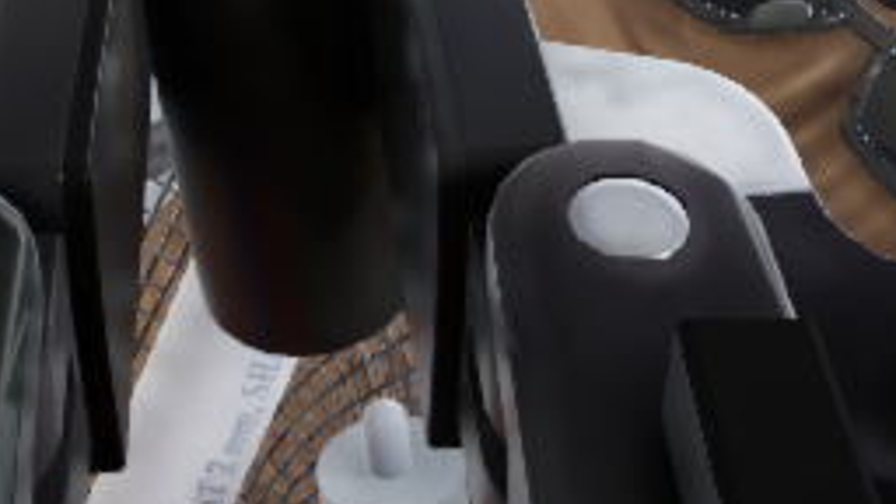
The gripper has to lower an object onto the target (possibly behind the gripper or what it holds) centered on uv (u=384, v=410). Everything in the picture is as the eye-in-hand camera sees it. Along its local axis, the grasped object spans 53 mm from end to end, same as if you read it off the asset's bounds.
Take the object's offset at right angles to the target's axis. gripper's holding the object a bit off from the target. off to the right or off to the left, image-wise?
to the left
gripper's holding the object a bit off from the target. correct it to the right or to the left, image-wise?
to the right
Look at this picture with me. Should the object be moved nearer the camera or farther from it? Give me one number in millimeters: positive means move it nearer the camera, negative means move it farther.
-1 mm
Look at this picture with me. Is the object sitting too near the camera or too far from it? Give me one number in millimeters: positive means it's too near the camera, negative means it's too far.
+1 mm
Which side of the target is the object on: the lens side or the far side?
the lens side
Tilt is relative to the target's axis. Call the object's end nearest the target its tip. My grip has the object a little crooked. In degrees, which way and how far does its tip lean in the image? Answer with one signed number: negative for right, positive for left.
-5°
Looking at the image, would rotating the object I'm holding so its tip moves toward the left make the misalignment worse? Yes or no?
No
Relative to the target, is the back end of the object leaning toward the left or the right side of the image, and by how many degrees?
Toward the left side, 5 degrees
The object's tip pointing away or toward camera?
toward
